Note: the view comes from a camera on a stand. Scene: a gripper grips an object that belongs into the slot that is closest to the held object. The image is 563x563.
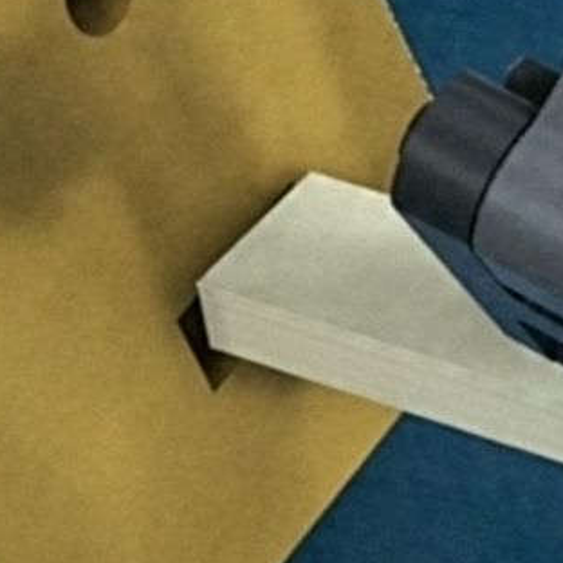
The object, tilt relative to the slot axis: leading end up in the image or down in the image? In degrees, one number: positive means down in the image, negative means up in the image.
-8
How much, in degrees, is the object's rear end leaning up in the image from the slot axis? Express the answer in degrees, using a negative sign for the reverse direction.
-8
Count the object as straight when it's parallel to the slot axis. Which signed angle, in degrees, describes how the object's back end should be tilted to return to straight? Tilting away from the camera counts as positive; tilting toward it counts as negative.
-8°
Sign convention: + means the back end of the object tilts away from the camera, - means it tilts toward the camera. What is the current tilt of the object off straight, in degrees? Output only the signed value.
+8
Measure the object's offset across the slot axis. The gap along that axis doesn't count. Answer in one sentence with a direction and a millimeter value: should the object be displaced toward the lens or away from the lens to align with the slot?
It should be displaced 2.8 mm away from the lens.
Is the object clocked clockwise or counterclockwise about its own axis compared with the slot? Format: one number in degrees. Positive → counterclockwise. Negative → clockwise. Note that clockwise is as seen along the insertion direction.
-7
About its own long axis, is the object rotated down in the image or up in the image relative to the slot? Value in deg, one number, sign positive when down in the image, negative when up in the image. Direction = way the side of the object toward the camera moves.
-7
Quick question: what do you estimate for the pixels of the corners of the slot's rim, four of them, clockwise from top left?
(291, 180), (328, 253), (213, 393), (175, 320)
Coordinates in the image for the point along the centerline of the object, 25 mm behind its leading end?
(474, 326)
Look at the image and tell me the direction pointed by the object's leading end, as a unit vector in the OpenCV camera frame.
[-0.81, -0.22, 0.54]
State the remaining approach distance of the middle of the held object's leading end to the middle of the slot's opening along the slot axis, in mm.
3.0 mm
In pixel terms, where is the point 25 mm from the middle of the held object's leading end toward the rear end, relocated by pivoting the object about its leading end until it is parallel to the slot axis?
(461, 285)
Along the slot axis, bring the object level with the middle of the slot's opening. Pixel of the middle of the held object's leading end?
(237, 255)
